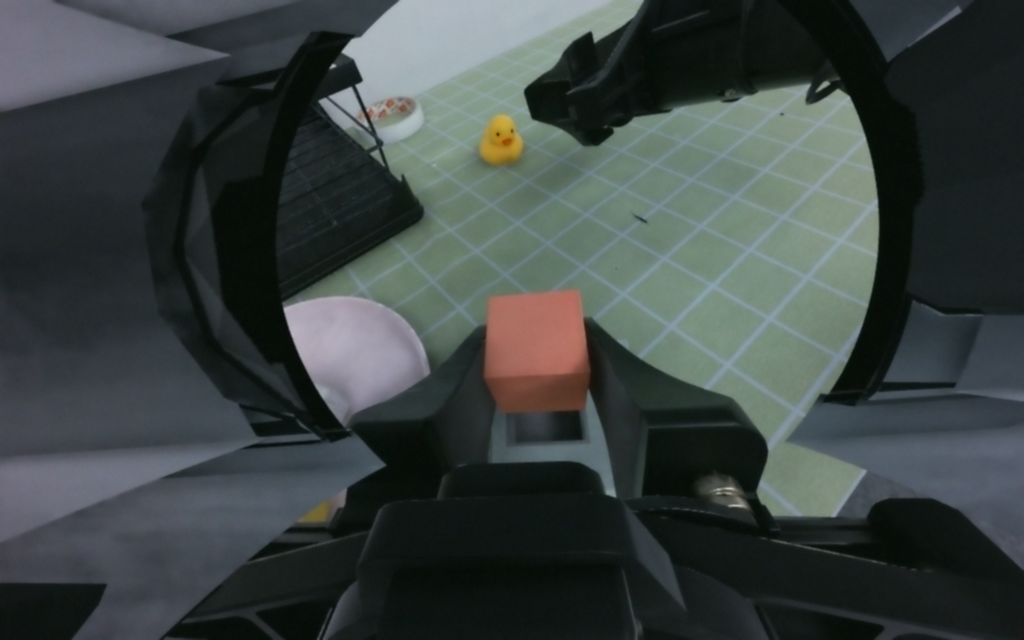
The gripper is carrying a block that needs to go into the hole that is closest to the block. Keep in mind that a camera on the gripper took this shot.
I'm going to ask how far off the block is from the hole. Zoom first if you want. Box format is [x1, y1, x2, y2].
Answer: [420, 300, 610, 490]
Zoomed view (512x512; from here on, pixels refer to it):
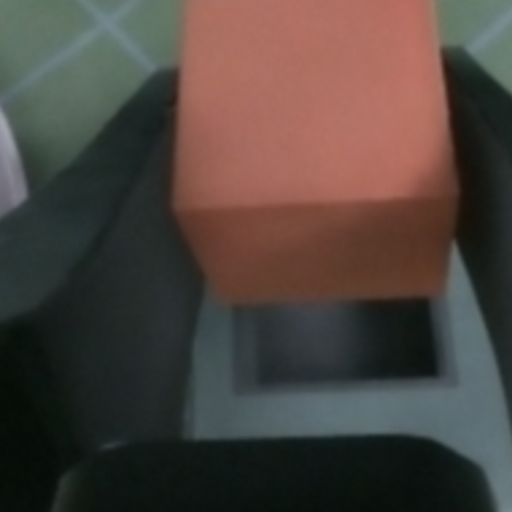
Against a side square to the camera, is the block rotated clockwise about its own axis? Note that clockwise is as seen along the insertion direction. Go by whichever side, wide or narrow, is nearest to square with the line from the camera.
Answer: yes
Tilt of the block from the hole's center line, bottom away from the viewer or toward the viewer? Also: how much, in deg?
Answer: 2° toward
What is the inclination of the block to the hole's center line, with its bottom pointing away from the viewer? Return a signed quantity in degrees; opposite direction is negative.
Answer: -2
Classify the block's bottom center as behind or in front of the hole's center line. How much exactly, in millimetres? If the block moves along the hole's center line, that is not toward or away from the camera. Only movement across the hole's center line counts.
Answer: 5.0 mm behind
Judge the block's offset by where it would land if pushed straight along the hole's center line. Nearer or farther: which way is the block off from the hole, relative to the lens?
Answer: Farther
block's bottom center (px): [325, 197]
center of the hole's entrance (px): [337, 282]
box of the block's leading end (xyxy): [215, 100, 447, 306]
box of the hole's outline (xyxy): [242, 188, 447, 385]
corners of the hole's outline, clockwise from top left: [242, 199], [423, 188], [447, 377], [242, 385]
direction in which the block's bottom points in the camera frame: [0.14, 0.57, 0.81]
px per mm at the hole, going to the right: 5.3
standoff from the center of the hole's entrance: 27.6 mm
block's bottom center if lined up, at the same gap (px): [328, 226]
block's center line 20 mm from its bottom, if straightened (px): [316, 141]
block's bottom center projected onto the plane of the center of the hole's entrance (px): [334, 256]
